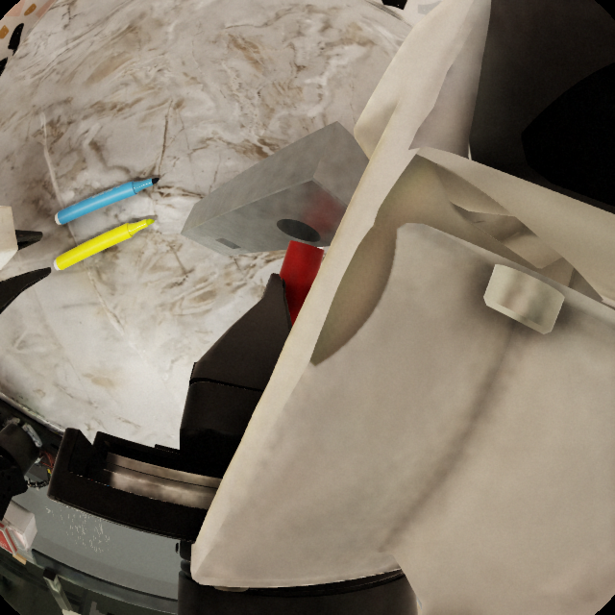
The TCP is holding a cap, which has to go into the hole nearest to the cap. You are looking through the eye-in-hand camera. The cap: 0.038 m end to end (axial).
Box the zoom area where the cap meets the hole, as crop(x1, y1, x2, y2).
crop(240, 170, 380, 310)
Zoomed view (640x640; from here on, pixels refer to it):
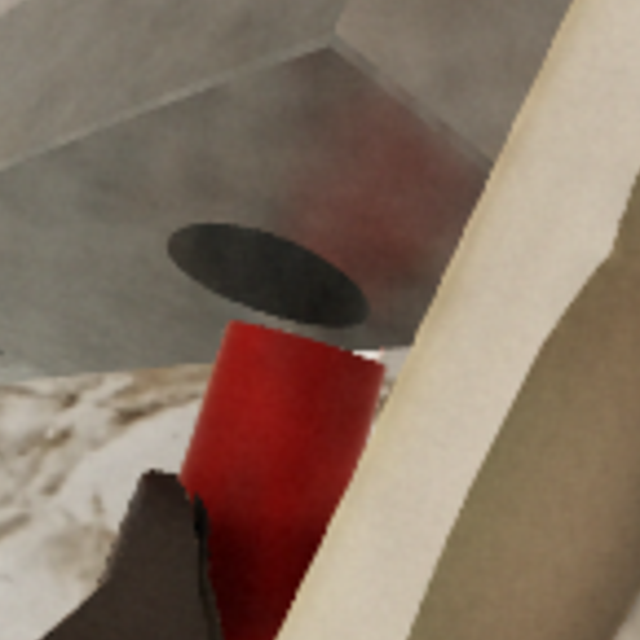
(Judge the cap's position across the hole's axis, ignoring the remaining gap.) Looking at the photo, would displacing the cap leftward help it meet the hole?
Yes
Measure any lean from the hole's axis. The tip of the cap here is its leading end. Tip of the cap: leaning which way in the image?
Left
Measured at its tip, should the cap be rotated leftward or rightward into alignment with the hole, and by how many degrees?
Rightward, 4.1°
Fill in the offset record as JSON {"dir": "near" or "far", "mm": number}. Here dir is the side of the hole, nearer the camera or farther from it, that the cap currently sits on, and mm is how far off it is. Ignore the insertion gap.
{"dir": "near", "mm": 5}
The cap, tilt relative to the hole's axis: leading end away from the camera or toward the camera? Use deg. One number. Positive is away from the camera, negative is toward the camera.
-15.4
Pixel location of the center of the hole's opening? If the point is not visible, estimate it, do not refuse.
[267, 277]
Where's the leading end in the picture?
[308, 343]
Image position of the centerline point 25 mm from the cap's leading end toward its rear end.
[233, 597]
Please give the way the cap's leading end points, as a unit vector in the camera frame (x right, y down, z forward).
[0.28, -0.95, -0.14]
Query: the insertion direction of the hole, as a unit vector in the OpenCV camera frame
[0.33, -0.94, 0.13]
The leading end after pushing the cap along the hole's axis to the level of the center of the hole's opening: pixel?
[330, 282]
